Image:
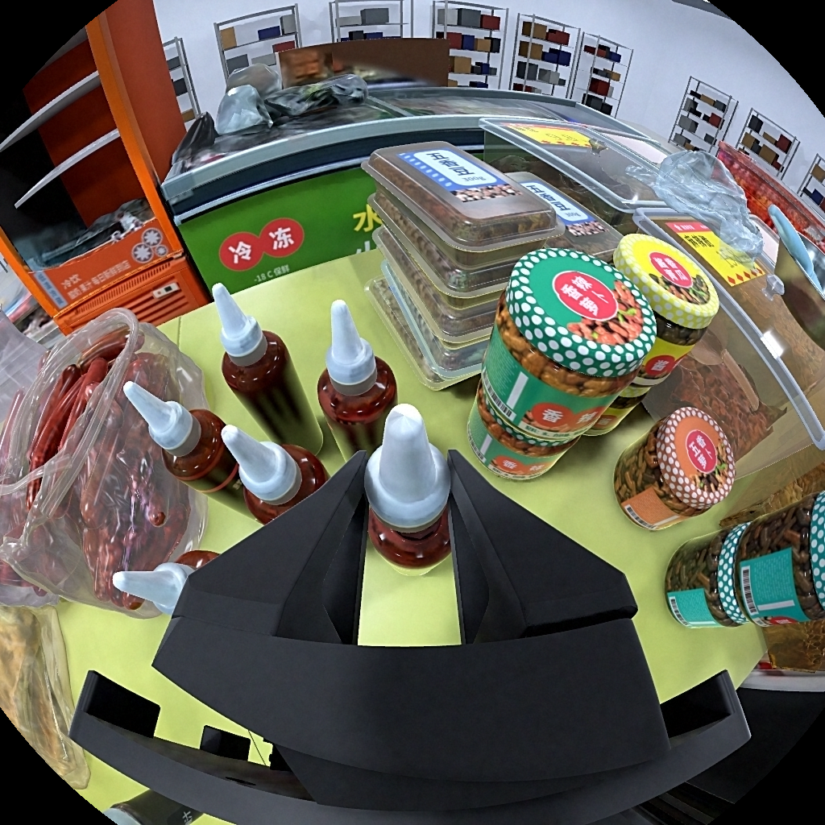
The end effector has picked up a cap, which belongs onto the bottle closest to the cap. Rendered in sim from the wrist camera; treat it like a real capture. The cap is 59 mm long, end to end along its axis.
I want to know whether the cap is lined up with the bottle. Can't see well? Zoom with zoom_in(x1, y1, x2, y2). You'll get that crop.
zoom_in(310, 370, 500, 560)
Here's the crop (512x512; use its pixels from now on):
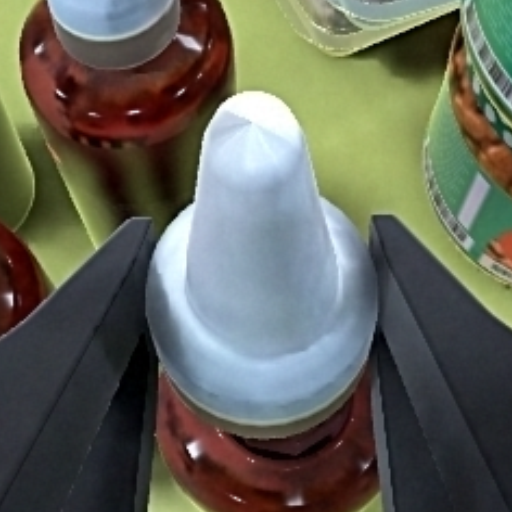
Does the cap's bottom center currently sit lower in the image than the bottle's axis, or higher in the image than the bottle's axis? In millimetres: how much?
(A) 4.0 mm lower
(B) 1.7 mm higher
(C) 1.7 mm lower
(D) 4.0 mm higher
C
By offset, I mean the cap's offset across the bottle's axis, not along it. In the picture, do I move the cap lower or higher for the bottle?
Move it higher in the picture.
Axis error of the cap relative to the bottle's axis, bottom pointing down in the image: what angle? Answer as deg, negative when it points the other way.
0
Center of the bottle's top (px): [285, 372]
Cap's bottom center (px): [263, 336]
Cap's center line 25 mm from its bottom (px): [261, 274]
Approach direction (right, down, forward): [0.00, 0.48, 0.88]
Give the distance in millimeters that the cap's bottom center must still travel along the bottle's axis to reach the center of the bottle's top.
Hard to tell from nearly end-on: about 25 to 41 mm. A look from the side would settle it.
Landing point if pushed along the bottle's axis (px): [265, 382]
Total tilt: 0°
